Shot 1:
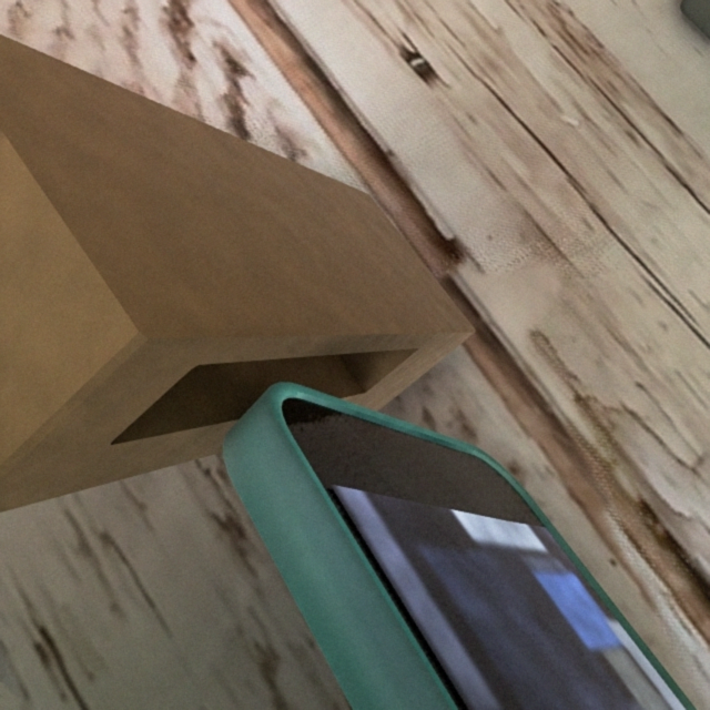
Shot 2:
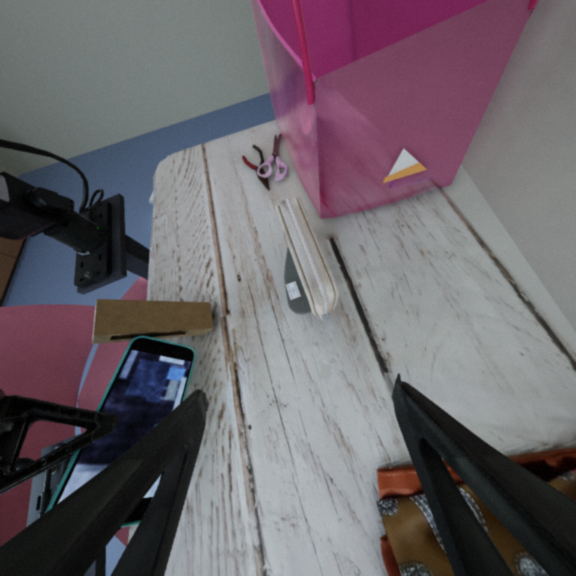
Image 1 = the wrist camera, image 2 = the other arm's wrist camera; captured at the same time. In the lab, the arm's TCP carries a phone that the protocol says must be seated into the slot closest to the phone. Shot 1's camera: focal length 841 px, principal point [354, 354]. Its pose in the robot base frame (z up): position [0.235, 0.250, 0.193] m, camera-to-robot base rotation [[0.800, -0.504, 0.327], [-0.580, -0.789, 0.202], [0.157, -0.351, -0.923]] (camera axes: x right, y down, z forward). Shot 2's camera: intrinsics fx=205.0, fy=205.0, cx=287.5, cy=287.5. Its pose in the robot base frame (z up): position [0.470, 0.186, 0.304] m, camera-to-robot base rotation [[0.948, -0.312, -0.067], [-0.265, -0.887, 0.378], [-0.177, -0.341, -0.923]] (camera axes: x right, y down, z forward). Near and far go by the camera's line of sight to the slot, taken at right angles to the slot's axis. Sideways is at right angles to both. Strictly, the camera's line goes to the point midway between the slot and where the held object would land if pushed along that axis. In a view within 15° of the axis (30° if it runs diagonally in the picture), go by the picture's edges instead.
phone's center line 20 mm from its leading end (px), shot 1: [438, 528]
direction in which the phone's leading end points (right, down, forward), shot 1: [-0.48, -0.68, 0.56]
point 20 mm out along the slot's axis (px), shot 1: [383, 489]
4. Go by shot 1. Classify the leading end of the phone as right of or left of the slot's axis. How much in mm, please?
4.0 mm right
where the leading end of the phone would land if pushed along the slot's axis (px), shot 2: [167, 334]
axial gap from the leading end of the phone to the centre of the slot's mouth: 11.0 mm
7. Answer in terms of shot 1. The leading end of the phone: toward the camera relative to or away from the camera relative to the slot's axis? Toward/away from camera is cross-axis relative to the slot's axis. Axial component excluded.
away
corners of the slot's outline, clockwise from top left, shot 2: [111, 336], [189, 331], [185, 334], [109, 340]
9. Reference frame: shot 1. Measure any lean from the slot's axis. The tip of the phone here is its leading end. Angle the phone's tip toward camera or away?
toward
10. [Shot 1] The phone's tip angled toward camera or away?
away
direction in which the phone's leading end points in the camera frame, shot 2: [-0.05, -0.75, 0.66]
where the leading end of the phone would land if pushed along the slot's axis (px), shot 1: [337, 384]
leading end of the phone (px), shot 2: [167, 342]
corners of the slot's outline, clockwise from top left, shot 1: [105, 447], [195, 365], [419, 348], [364, 393]
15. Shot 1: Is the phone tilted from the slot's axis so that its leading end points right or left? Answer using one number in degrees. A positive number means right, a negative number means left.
+2
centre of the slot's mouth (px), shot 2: [153, 335]
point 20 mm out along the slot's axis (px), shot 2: [153, 350]
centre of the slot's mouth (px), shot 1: [306, 383]
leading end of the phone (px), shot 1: [375, 435]
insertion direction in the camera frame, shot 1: [-0.58, -0.79, 0.20]
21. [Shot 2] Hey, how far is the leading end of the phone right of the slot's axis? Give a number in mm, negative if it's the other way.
+15.4
